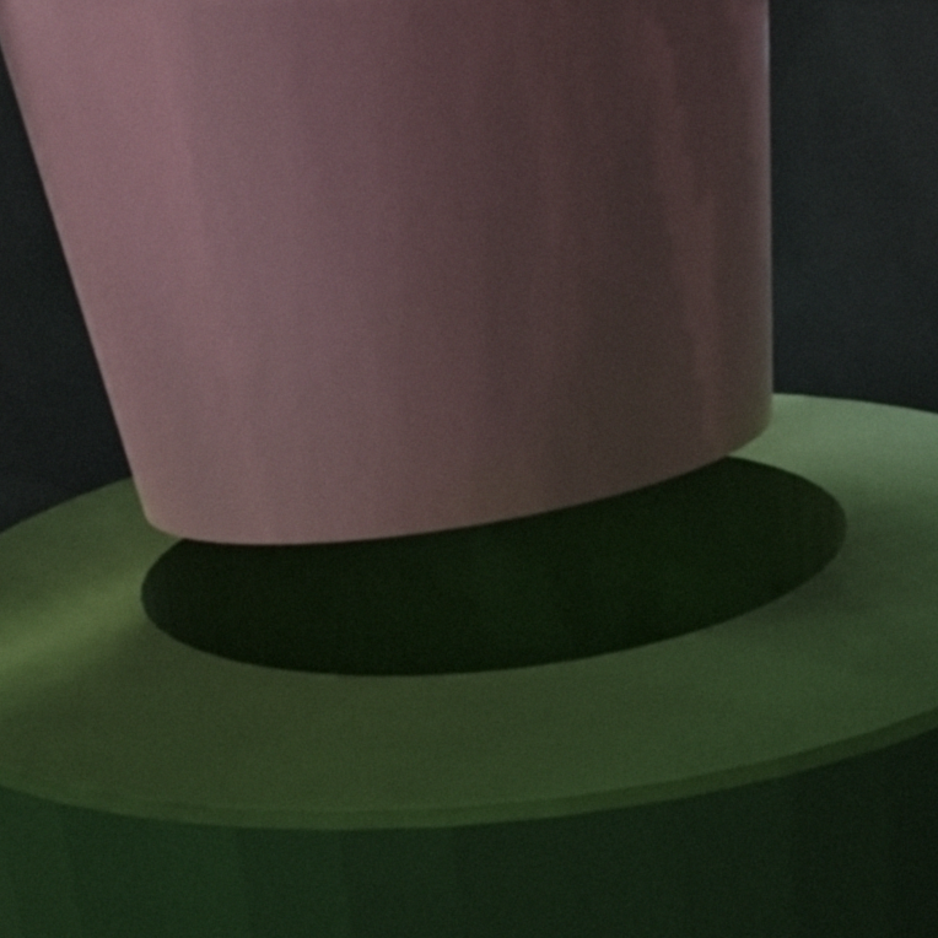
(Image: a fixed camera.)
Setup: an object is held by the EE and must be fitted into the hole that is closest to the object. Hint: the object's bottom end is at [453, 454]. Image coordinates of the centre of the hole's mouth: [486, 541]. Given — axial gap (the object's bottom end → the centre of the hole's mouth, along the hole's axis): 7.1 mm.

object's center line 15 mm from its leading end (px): [420, 241]
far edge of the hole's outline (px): [475, 452]
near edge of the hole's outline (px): [503, 670]
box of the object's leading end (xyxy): [144, 384, 775, 544]
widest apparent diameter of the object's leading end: 637 px
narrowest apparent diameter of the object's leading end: 126 px
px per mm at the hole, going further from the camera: 4.2
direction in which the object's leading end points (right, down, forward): [0.17, 0.95, 0.26]
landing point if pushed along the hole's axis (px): [464, 549]
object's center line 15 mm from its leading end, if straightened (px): [430, 241]
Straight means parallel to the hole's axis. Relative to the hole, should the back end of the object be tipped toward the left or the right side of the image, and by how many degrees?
Toward the right side, 3 degrees
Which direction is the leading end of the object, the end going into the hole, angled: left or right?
right
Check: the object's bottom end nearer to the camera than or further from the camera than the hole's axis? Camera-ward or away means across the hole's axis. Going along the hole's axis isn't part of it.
nearer
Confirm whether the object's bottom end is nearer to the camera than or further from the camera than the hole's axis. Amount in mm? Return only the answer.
1.4 mm nearer
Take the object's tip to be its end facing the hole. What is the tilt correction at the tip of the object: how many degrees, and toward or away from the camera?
4° away from the camera
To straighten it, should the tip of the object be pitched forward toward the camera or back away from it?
The tip should be pitched back away from the camera.
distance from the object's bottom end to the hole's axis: 2.1 mm
